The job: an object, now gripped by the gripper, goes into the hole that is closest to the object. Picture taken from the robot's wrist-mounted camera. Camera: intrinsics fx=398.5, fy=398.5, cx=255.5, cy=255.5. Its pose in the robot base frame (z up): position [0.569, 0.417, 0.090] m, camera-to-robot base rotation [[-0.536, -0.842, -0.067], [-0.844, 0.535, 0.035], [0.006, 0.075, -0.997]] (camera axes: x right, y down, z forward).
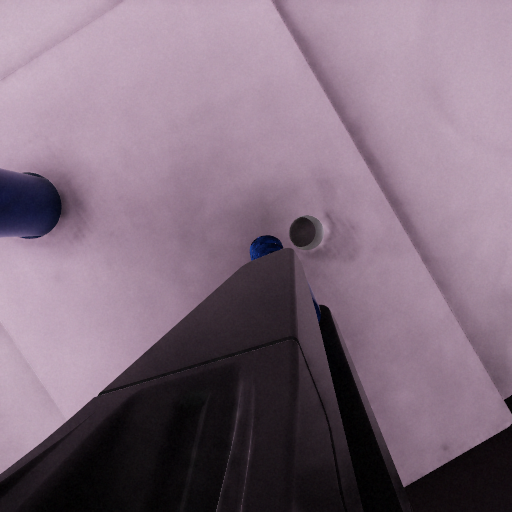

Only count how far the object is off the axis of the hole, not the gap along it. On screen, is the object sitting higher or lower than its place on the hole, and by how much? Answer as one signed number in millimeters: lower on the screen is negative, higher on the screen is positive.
-4 mm

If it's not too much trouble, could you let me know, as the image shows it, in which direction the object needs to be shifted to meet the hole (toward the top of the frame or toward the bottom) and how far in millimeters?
Toward the top of the frame, 4 mm

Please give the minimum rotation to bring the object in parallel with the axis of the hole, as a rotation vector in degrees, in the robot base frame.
[8, 24, 0]

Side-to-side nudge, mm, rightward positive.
11 mm

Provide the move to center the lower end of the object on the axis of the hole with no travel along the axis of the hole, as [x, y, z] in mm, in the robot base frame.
[-2.8, -11.4, 0.0]

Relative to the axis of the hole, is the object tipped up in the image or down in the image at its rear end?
down

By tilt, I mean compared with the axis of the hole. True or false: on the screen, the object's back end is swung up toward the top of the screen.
False

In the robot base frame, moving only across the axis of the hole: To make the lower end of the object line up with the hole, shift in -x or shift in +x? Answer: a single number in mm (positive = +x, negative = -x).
-3

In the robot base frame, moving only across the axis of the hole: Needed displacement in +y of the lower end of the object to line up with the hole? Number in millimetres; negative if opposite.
-11

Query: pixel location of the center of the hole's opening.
(306, 232)

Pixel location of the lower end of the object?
(265, 249)

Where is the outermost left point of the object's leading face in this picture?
(248, 249)

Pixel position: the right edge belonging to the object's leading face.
(282, 248)

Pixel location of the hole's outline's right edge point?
(323, 232)

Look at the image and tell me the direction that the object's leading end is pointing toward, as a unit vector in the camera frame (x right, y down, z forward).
[-0.12, -0.48, 0.87]

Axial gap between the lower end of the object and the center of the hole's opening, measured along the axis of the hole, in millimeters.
Can't tell exactly when looking along the axis: roughly 7 to 18 mm. A side view would help.
